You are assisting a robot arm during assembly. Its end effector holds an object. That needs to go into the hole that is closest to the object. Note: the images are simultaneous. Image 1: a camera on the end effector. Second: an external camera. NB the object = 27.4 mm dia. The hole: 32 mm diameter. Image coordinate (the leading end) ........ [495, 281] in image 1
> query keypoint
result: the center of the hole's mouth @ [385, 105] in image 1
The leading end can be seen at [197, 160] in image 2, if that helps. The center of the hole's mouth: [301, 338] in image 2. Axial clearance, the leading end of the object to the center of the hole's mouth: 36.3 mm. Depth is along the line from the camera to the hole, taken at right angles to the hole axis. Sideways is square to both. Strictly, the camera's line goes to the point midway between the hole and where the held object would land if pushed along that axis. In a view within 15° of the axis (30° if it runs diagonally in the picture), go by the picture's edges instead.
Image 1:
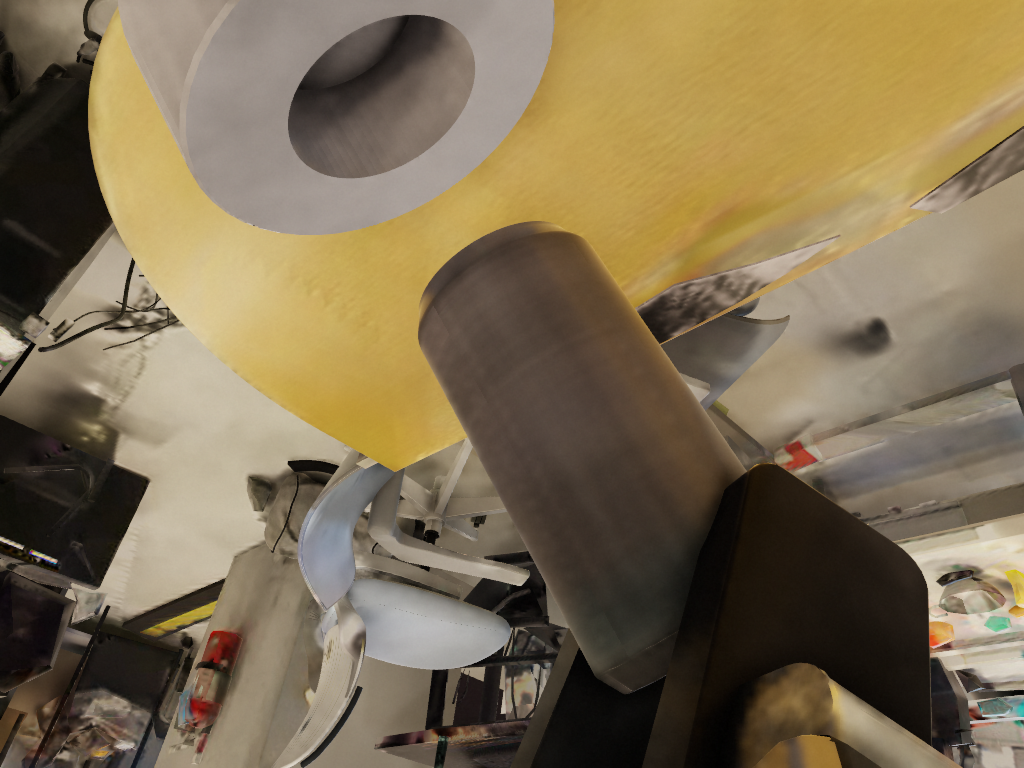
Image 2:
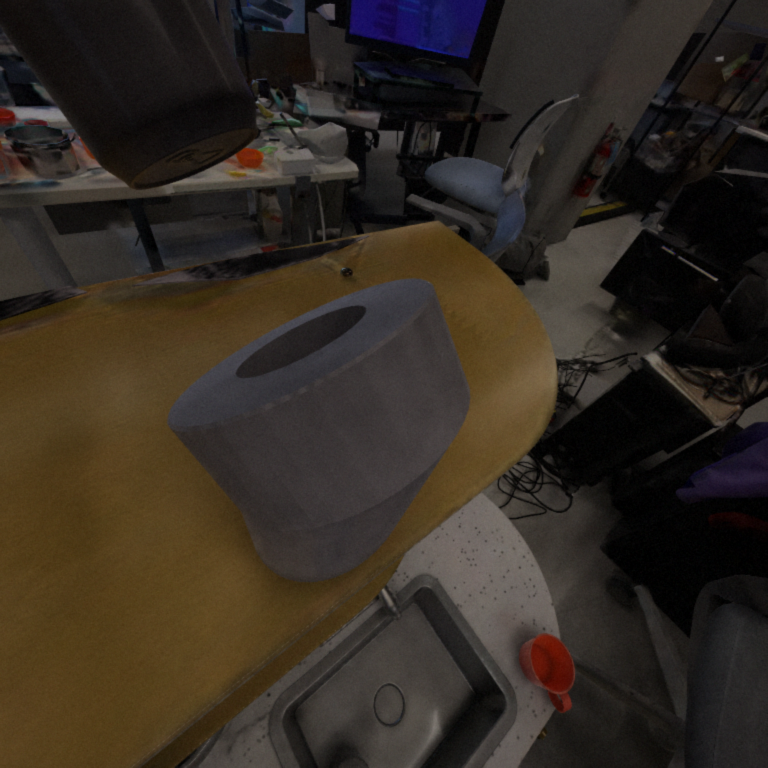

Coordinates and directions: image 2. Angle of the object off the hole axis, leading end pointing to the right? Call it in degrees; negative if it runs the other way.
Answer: 1
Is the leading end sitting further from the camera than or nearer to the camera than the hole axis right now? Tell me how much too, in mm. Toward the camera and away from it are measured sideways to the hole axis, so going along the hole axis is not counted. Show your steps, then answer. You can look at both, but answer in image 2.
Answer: Image 2: leading end at [197, 160], hole at [301, 338]
Image 1: leading end at [495, 281], hole at [385, 105]
Let g be the gap along the axis, d the offset away from image 2's camera, and s the offset to the right in image 2
s ≈ -0.7 mm
In image 2 it looks 35.2 mm out along the axis: 0.98 g + 0.2 d = 35.2
In image 1 it looks 27.0 mm out along the axis: 0.78 g + 0.6 d + 0.17 s = 27.0
Solving: g = 36.3 mm, d = -2.0 mm
So: Nearer, 2.0 mm
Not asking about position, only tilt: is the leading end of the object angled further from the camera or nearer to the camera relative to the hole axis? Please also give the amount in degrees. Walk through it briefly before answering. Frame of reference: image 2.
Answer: If it were straight, the object would be seen about 105° from end-on
It's seen about 99° from end-on
Its tail end leans 105 - 99 = 6° nearer to the camera, so its leading end points further from the camera
So: Further, 6 deg
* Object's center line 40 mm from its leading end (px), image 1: [647, 532]
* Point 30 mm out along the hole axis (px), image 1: [477, 252]
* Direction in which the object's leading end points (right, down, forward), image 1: [-0.47, -0.81, 0.37]
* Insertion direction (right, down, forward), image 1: [-0.49, -0.83, 0.28]
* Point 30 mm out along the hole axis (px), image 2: [223, 199]
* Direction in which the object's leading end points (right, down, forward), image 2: [0.38, 0.78, 0.50]
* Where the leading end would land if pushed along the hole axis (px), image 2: [299, 341]
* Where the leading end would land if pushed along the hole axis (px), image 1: [381, 96]
